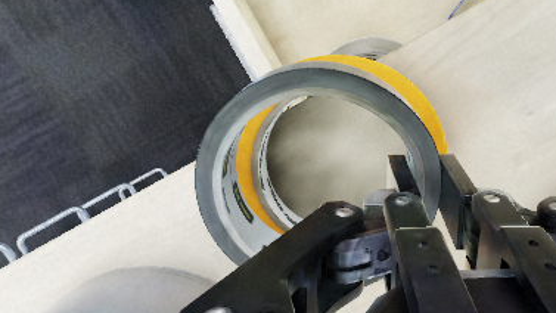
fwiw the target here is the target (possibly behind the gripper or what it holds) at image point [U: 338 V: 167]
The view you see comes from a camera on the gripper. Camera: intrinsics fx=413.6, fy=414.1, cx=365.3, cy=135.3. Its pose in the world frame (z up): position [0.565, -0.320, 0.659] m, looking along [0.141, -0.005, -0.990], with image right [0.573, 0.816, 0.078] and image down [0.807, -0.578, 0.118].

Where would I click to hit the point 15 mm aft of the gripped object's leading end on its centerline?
(321, 182)
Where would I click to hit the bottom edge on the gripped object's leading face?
(324, 262)
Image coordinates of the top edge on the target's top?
(337, 52)
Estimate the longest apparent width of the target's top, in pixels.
225
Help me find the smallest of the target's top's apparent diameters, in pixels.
219
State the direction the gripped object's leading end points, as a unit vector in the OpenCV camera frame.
[-0.06, -0.29, 0.95]
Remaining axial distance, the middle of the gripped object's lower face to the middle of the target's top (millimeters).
Hard to tell from nearly end-on: roughly 11 to 32 mm. A look from the side would help.
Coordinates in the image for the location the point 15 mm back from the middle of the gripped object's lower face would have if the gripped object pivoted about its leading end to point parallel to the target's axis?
(321, 175)
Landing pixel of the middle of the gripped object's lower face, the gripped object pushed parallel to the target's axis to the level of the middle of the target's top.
(323, 162)
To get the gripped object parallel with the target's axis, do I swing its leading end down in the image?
Yes
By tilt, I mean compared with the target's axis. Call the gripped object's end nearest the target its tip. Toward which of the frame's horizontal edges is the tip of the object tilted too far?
Toward the top edge
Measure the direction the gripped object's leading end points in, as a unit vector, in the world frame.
[-0.13, 0.12, -0.98]
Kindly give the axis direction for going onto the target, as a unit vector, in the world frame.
[0.00, 0.00, -1.00]
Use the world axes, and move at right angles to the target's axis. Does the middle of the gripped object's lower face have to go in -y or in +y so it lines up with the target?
+y
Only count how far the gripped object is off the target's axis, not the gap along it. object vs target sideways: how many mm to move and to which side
7.1 mm, right
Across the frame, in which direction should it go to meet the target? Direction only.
right
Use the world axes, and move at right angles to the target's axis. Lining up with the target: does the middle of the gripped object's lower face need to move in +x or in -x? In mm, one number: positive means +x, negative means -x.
6.0
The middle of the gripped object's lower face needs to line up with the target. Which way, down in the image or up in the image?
Down
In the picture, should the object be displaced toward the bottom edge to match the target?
Yes
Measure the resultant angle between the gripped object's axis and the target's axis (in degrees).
10.4
